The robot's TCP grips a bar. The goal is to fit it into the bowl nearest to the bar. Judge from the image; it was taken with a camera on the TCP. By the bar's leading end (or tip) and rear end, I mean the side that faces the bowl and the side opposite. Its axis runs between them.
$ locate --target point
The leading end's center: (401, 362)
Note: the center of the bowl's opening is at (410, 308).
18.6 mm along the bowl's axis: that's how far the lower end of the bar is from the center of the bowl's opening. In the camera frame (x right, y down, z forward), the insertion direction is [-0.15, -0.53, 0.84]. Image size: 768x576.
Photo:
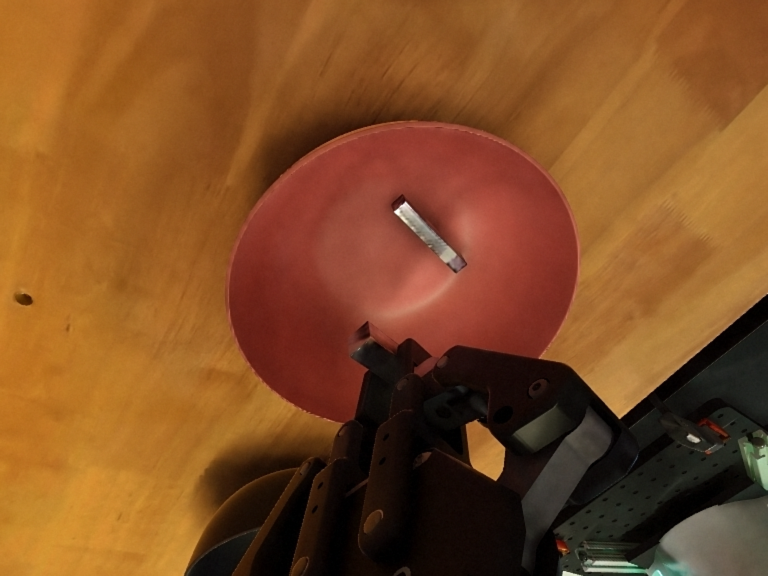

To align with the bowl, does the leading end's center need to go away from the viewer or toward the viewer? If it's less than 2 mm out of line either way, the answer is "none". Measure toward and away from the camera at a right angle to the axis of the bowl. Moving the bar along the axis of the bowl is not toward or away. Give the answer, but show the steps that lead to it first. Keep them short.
Leading end at (401, 362), bowl at (410, 308)
Gap along the axis ≈ 18.6 mm
Pushed straight in, it lands at (394, 337)
Its miss has a component of 23.4 px away from the viewer
Scale that way ≈ 1.61 px/mm
Offset = 23.4 / 1.61 = 14.5 mm
Answer: Toward
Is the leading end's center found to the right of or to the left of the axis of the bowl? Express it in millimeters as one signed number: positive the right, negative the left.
-11.6
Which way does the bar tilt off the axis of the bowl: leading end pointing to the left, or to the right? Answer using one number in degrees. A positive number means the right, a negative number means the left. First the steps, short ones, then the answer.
Leading end at (401, 362)
10 mm back along its center line: (405, 377)
If it were straight, that would be at (405, 377)
The difference has a component of 0.4 px to the left
At about 2.25 px/mm, that's 0.4 / 2.25 = 0.2 mm
Its rear end leans asin(0.2 / 10) = 1° that way, so its leading end points to the right
Answer: 1
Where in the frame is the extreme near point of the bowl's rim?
(361, 136)
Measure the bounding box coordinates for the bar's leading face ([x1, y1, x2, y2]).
[346, 319, 450, 398]
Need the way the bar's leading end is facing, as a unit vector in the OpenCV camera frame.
[-0.13, -0.53, 0.84]
